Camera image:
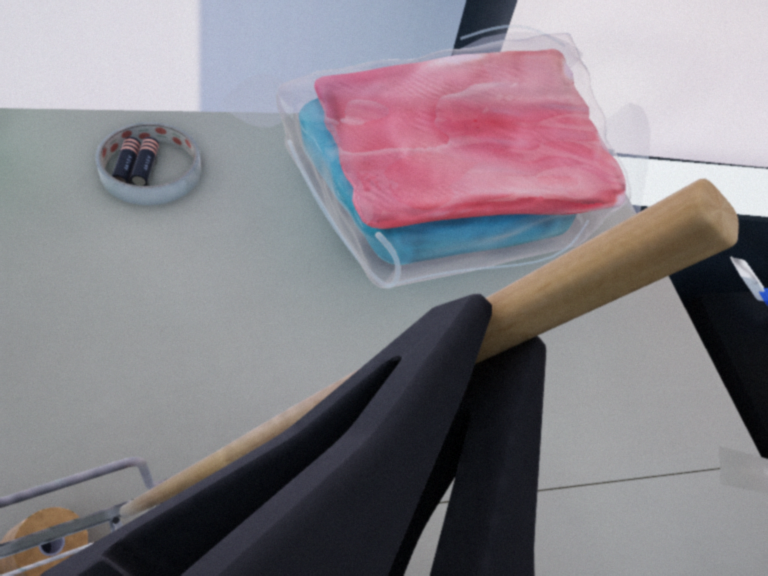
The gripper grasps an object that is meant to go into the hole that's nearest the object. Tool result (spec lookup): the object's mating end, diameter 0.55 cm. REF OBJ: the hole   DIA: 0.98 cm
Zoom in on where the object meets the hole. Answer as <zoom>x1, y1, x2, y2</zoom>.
<zoom>0, 426, 150, 576</zoom>
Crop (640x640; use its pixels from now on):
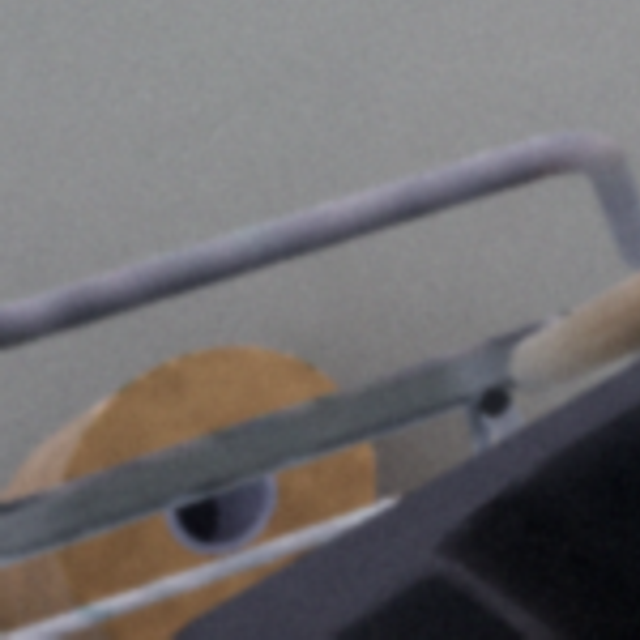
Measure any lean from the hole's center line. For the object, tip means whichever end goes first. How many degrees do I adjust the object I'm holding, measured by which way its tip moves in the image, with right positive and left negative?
-3°
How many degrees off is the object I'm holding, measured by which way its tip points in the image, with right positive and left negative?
3°
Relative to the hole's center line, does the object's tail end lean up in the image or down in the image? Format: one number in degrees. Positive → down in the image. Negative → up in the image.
1
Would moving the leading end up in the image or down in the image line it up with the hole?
Up
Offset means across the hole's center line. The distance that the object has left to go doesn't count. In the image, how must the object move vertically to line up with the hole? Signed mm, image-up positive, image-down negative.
+1 mm
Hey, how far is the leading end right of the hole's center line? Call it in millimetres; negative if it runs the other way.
1
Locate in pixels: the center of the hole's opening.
(221, 498)
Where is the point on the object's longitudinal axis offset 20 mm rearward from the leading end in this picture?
(605, 329)
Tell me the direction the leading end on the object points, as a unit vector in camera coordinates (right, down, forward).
[-0.57, 0.39, 0.72]
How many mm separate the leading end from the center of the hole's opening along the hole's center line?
Can't tell exactly when looking along the axis: probably 94 to 133 mm. A side view would help.
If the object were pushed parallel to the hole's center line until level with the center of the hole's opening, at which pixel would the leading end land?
(231, 512)
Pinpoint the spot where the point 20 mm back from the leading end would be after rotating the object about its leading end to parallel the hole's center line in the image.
(617, 325)
